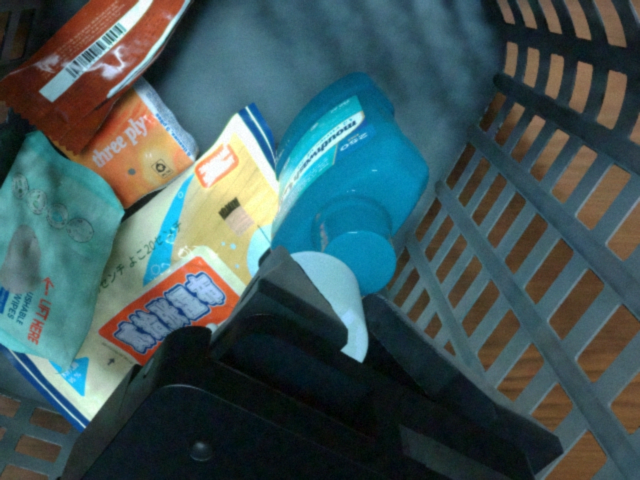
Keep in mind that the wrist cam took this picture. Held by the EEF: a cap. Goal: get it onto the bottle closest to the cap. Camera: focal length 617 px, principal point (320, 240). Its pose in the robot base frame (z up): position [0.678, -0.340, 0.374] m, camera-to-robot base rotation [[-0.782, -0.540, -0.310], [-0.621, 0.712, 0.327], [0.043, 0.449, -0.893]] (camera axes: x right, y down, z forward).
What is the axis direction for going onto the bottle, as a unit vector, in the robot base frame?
[0.00, 0.00, -1.00]
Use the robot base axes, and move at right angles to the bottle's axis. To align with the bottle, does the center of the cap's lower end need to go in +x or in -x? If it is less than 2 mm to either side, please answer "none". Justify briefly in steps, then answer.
Move right ≈ 17.6 mm, along [-0.70, -0.71, 0.00]
Move away from the camera ≈ -1.8 mm, along [-0.71, 0.70, 0.00]
x: 17.6 × -0.7 + -1.8 × -0.71 = -11.0 mm
Answer: -x
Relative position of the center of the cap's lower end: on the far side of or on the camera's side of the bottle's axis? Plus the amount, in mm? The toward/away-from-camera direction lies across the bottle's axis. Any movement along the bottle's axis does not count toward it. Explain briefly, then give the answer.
Leading end at (308, 293), bottle at (358, 266)
Gap along the axis ≈ 10.6 mm
Pushed straight on, it lands at (307, 277)
Its miss has a component of 4.6 px away from the camera
Scale that way ≈ 2.58 px/mm
Offset = 4.6 / 2.58 = 1.8 mm
Answer: 1.8 mm to the far side
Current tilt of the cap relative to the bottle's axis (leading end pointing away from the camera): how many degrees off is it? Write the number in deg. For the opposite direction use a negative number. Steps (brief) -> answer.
If it were straight, the cap would be seen about 32° from end-on
It's seen about 36° from end-on
Its tail end leans 36 - 32 = 4° away from the camera, so its leading end points towards the camera
Answer: -4
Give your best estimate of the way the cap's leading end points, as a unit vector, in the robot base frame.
[0.04, -0.06, -1.00]
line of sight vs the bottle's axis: 30°
